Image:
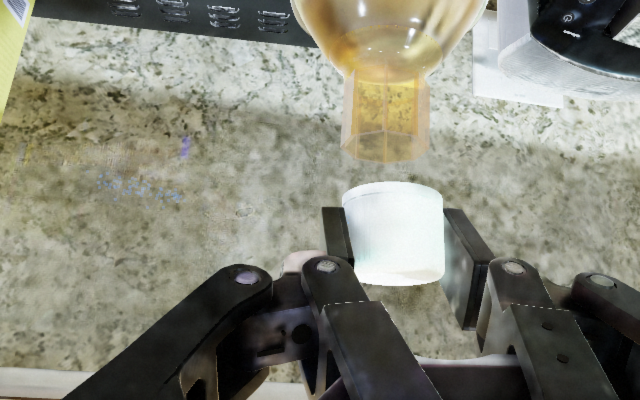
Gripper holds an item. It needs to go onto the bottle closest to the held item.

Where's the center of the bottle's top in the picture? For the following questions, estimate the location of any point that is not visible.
(384, 148)
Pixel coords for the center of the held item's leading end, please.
(391, 199)
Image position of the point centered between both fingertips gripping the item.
(386, 234)
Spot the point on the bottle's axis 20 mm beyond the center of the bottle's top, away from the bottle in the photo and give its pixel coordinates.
(382, 211)
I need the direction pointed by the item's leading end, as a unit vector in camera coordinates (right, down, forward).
[0.06, -0.93, 0.36]
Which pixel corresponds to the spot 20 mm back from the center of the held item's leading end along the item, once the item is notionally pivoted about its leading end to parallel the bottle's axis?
(390, 261)
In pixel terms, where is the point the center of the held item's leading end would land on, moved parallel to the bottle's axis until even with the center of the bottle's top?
(392, 163)
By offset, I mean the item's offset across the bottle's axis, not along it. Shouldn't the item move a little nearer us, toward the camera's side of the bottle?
Yes
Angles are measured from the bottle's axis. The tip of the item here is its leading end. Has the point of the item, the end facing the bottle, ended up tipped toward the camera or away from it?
Away from it
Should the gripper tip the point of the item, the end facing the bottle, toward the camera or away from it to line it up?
Toward the camera
